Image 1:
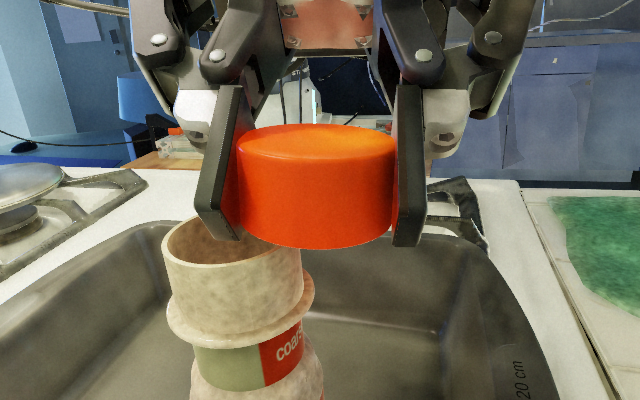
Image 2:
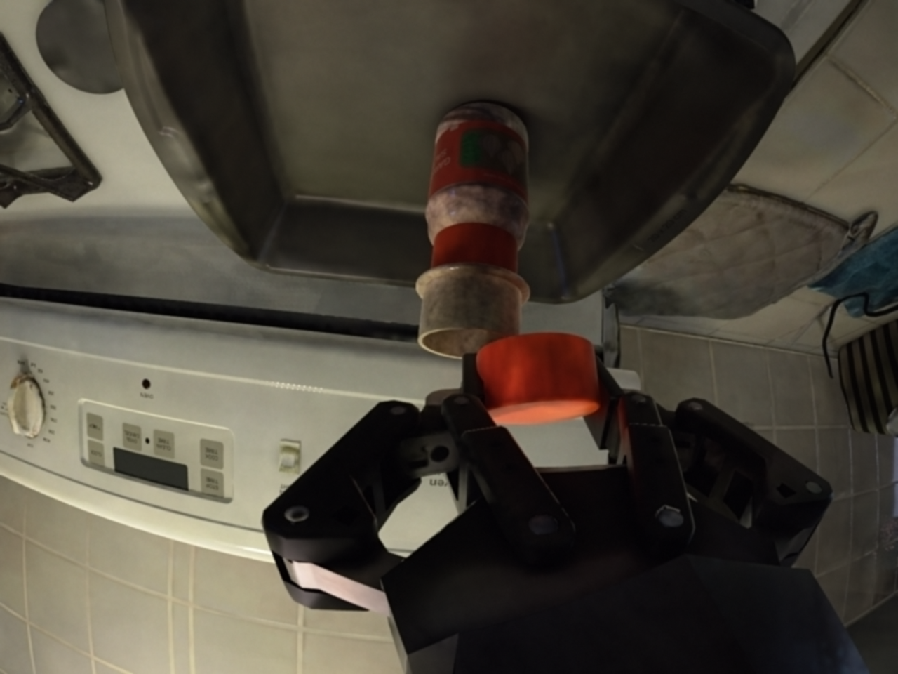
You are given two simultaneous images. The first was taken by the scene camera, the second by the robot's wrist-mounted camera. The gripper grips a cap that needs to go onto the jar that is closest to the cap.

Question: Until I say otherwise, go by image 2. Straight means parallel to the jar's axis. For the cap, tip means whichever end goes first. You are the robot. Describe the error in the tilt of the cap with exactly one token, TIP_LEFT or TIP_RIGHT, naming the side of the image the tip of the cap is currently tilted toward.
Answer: TIP_LEFT

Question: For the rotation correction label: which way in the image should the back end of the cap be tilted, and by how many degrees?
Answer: Left, 5°

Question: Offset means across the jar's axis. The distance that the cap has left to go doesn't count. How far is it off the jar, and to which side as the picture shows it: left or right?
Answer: 24.8 mm to the right

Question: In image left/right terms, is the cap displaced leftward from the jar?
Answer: No

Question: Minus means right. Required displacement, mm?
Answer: 24.8 mm

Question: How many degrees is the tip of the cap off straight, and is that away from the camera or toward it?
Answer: 2°, away from the camera

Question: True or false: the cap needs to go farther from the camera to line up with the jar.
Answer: True
